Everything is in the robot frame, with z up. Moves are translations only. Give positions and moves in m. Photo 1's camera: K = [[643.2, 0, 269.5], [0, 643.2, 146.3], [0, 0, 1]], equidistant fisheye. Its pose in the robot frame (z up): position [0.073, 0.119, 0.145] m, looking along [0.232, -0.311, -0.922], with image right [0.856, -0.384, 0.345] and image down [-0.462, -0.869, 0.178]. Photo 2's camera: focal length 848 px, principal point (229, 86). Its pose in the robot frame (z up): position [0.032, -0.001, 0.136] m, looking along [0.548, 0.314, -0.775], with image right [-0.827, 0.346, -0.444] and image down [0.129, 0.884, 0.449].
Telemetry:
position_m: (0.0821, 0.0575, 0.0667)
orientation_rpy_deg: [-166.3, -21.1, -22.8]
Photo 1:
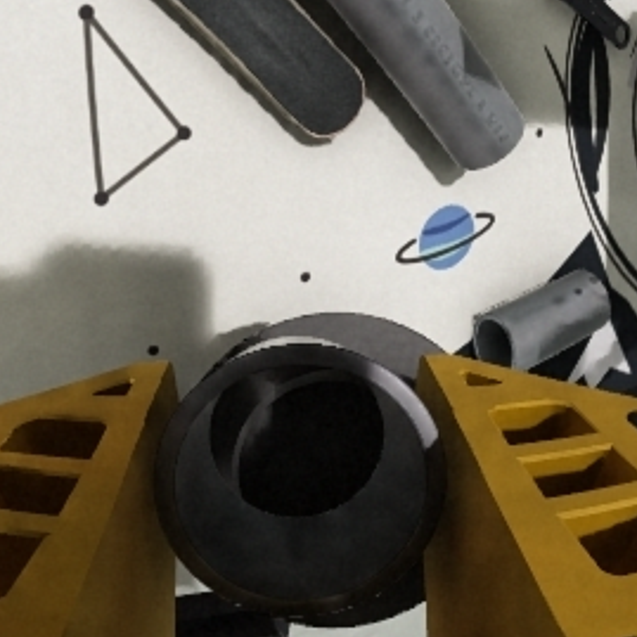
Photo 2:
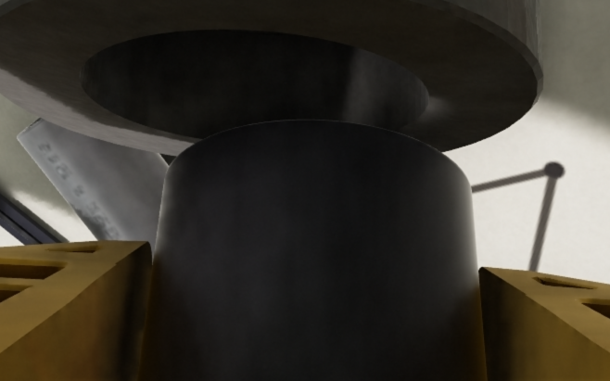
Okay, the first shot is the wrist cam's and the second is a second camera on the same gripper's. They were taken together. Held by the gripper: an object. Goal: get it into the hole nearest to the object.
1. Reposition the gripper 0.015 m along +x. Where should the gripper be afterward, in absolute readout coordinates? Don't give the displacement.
(0.0971, 0.0575, 0.0667)
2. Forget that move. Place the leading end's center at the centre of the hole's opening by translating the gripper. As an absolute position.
(0.0854, 0.0446, 0.0666)
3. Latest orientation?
[-166.3, -21.1, -22.8]
